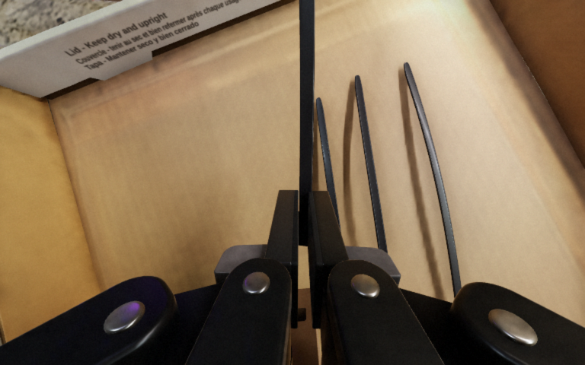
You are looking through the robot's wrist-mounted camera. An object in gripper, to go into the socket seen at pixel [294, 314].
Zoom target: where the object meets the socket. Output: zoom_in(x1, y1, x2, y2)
zoom_in(200, 110, 430, 340)
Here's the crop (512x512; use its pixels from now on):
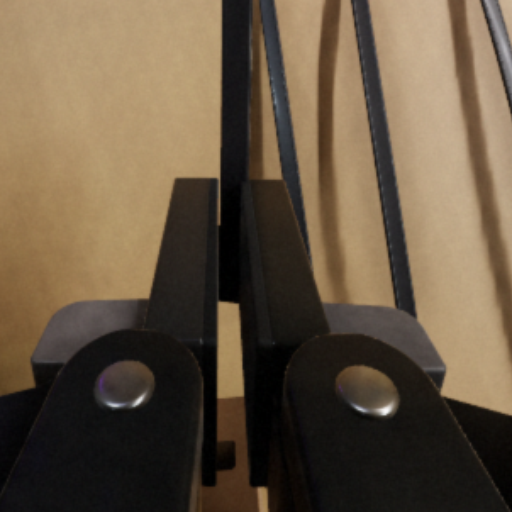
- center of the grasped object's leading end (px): (231, 297)
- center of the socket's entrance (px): (210, 456)
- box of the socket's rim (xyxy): [183, 440, 235, 473]
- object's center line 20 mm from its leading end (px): (229, 187)
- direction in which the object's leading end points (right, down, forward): [0.03, 0.97, 0.26]
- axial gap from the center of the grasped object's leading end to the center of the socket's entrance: 29 mm
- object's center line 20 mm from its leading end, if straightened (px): (217, 184)
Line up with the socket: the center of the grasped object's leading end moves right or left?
left
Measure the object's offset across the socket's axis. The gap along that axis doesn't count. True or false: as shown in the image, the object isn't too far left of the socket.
True
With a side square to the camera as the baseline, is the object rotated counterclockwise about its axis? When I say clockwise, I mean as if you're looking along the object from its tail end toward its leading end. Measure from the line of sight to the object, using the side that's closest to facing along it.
no
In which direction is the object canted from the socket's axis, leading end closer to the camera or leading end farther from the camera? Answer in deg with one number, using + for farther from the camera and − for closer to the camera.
8.9
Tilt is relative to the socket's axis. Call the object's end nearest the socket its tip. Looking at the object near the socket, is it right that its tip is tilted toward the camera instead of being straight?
No
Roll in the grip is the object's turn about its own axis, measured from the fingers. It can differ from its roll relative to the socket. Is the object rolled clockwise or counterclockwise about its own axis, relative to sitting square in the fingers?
clockwise
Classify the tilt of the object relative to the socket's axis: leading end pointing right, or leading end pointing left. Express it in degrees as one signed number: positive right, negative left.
-5.0
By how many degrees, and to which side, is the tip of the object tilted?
5.0° to the left
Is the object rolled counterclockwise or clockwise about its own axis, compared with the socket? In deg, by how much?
11.5° clockwise
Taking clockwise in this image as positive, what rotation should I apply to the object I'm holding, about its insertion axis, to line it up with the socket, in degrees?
-11.5°
